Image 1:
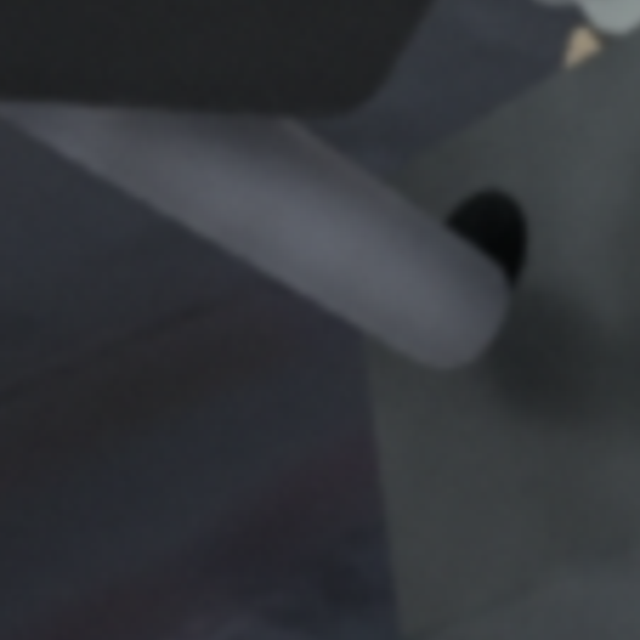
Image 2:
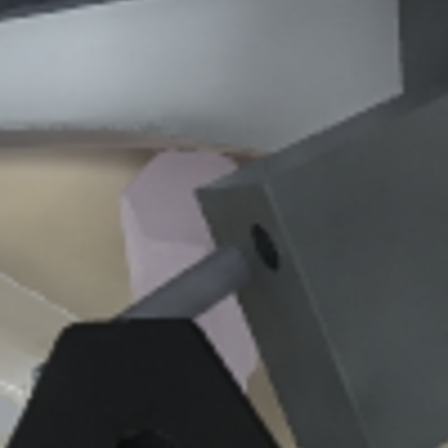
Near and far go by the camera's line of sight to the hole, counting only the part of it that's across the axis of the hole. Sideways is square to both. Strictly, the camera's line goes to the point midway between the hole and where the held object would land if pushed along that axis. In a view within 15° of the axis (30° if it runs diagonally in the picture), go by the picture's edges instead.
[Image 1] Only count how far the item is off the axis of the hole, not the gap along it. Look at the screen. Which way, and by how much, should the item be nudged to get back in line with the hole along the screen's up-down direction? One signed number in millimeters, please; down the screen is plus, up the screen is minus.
-2.7 mm
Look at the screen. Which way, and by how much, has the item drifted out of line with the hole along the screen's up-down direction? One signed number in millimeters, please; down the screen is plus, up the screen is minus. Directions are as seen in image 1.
+2.7 mm
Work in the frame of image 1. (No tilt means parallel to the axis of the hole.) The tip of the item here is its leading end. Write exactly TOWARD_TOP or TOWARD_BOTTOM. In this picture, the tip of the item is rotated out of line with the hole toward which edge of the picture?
TOWARD_BOTTOM
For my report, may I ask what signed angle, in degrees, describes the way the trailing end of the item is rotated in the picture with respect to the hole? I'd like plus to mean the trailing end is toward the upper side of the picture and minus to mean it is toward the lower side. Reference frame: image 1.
+9.2°
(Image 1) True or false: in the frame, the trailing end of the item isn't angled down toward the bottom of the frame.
True
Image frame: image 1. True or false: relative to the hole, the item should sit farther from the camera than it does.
True
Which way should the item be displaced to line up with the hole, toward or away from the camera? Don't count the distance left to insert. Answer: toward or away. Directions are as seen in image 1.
away
